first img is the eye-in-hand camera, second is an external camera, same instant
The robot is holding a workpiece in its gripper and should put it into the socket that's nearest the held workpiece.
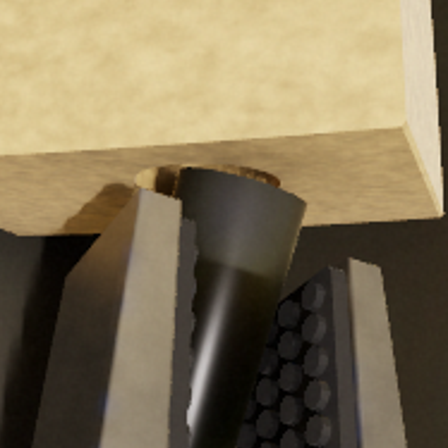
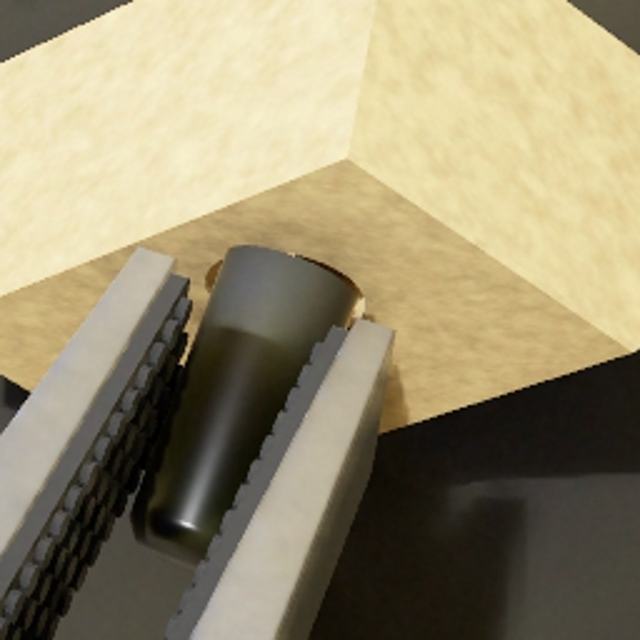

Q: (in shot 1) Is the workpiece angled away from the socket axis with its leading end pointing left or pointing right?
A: right
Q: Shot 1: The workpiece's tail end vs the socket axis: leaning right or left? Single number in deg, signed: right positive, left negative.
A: -14
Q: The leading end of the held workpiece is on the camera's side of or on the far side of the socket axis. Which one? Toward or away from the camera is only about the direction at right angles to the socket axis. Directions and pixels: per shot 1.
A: camera's side
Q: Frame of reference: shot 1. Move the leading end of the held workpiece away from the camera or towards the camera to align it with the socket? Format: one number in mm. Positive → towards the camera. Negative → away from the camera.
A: -6
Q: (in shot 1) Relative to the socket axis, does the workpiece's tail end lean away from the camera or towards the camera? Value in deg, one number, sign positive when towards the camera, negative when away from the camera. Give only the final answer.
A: -4
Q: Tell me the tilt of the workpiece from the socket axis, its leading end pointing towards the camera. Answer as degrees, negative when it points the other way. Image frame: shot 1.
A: 4
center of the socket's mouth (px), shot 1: [207, 182]
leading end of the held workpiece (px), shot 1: [243, 188]
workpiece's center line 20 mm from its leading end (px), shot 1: [196, 354]
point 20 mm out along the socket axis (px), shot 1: [203, 344]
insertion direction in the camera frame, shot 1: [0.00, -0.93, 0.37]
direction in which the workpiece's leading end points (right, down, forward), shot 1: [0.26, -0.92, 0.30]
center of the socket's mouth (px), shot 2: [285, 294]
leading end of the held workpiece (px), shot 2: [291, 277]
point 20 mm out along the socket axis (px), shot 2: [254, 451]
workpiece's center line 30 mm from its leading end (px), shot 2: [194, 528]
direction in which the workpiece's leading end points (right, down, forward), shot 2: [0.35, -0.87, 0.33]
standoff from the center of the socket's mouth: 2 mm
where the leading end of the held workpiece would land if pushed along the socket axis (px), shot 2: [294, 261]
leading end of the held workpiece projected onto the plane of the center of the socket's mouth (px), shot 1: [243, 170]
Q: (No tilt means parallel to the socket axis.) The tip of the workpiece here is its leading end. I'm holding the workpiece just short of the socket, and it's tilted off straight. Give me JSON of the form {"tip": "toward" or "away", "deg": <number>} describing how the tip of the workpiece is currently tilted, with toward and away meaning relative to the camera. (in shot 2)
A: {"tip": "toward", "deg": 12}
